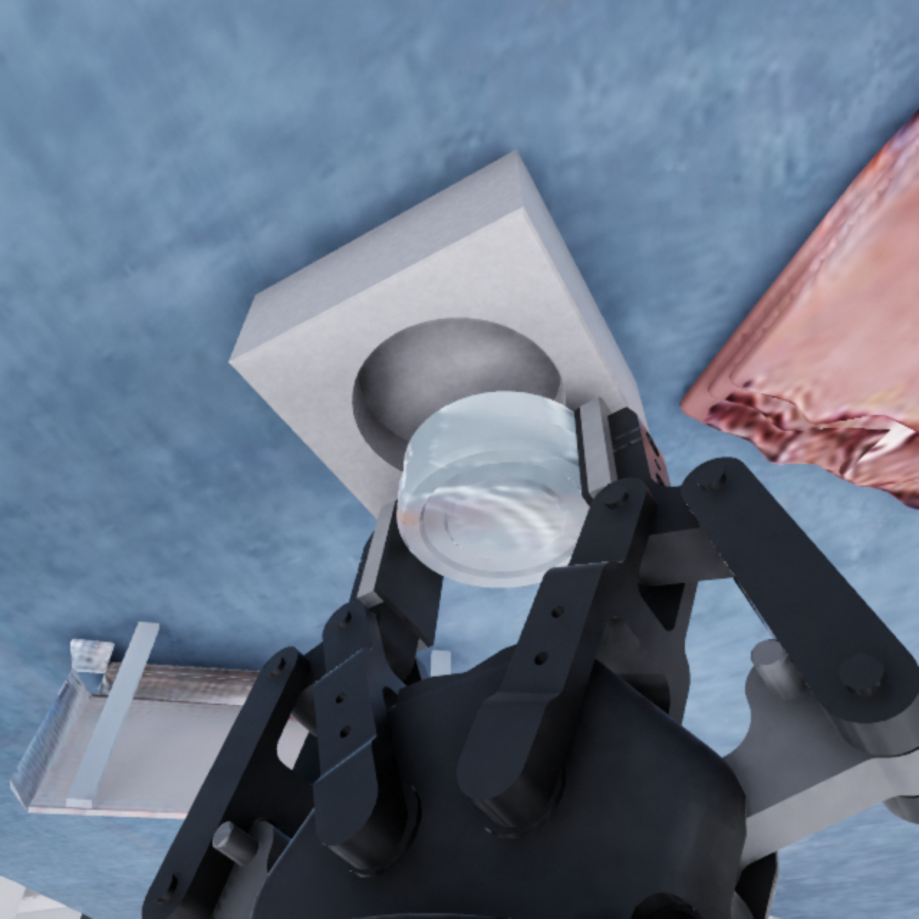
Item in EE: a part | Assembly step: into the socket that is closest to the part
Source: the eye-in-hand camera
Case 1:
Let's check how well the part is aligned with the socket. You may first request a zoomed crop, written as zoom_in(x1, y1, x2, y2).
zoom_in(230, 150, 730, 650)
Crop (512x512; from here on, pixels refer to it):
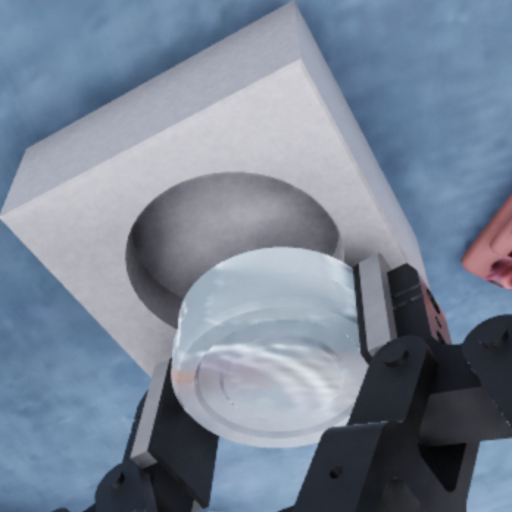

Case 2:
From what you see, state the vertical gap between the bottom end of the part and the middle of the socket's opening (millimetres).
2

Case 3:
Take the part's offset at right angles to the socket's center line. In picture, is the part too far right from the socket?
Yes

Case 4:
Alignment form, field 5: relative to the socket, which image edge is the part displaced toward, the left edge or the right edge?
Right edge

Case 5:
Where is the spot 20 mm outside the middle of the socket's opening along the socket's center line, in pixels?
(233, 320)

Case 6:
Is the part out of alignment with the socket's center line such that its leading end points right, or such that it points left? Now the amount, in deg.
1° left

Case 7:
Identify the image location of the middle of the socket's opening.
(234, 265)

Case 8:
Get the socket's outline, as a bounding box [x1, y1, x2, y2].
[125, 172, 343, 342]

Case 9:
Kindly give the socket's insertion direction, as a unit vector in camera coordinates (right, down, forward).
[0.01, -0.68, 0.73]

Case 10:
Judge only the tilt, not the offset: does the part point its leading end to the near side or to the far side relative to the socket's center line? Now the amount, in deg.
1° to the near side

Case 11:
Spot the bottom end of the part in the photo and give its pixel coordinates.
(277, 320)

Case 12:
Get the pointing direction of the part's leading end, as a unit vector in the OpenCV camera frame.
[-0.02, -0.69, 0.73]

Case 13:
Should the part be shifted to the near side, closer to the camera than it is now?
Yes

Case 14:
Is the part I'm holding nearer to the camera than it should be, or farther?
It's farther than it should be.

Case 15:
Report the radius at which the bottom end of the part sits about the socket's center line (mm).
20
